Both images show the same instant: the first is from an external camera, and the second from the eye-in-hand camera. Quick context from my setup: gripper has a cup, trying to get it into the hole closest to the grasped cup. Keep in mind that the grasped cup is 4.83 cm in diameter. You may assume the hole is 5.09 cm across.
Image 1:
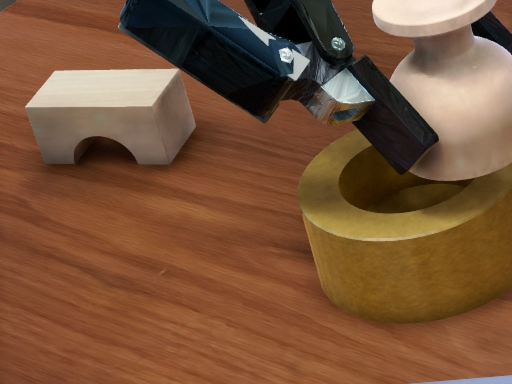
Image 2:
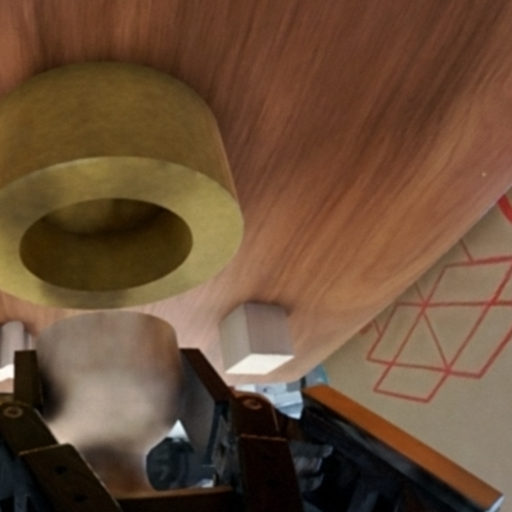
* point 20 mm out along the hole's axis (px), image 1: (398, 123)
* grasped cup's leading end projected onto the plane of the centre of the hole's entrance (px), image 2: (102, 294)
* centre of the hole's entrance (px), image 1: (409, 171)
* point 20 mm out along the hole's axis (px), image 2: (111, 313)
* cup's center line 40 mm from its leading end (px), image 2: (113, 464)

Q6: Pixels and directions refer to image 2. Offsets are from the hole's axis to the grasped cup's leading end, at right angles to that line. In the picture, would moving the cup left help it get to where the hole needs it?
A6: No

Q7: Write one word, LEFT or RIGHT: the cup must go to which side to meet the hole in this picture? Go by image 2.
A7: RIGHT

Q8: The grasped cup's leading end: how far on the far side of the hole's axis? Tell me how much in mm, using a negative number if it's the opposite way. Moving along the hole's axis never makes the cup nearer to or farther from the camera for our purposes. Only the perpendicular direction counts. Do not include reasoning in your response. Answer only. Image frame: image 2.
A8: 27.7

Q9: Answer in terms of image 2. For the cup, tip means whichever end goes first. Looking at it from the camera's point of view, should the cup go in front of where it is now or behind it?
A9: front
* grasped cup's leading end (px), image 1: (466, 143)
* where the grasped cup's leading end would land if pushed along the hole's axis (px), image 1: (475, 185)
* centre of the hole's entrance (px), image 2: (106, 251)

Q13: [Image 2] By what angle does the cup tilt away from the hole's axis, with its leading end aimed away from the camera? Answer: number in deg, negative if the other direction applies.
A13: 1

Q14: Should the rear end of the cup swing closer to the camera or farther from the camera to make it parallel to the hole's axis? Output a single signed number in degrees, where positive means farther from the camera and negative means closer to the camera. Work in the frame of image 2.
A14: 1
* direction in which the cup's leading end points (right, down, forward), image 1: [0.25, 0.82, 0.51]
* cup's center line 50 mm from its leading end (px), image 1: (437, 14)
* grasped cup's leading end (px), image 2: (105, 341)
